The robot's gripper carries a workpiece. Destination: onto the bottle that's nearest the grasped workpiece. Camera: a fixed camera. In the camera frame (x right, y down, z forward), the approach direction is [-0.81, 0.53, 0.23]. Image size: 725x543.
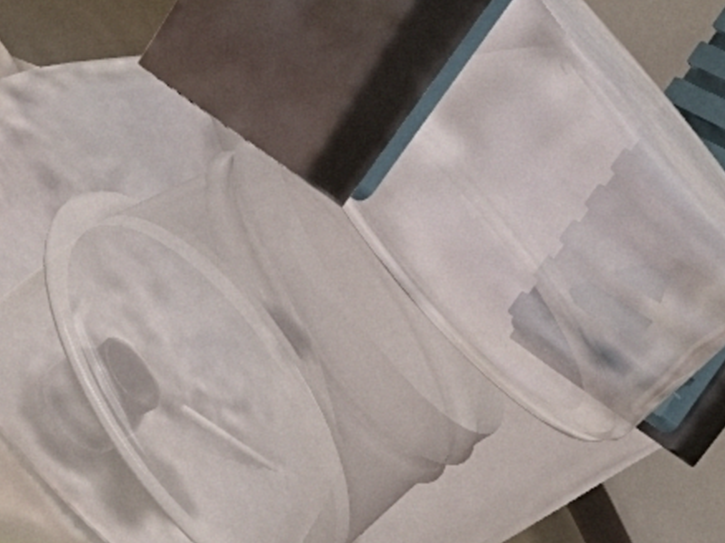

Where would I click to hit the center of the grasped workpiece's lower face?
[452, 246]

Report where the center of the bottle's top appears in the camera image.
[366, 292]

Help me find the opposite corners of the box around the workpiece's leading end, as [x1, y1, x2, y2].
[273, 51, 615, 451]

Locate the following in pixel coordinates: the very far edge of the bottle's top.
[410, 263]

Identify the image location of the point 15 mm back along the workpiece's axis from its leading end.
[590, 131]

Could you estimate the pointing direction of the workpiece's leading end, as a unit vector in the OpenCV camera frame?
[-0.75, 0.62, 0.23]

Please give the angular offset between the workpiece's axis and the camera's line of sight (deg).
77

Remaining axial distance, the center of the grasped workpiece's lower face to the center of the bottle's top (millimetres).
8.8 mm

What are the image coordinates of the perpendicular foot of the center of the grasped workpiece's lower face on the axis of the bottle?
[450, 236]

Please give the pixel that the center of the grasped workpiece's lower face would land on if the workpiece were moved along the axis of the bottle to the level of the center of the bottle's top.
[367, 302]

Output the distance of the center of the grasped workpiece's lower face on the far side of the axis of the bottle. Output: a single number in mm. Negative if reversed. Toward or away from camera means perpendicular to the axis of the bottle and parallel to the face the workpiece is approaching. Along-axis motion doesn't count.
-1.5

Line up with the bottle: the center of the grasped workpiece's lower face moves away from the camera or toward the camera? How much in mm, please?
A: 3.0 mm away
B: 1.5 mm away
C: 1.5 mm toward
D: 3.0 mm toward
B

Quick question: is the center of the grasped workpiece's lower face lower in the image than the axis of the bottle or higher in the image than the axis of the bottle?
lower

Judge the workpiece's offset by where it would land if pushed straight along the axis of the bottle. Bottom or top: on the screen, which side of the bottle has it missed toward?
bottom

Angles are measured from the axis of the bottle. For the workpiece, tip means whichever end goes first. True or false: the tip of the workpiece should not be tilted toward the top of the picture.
False
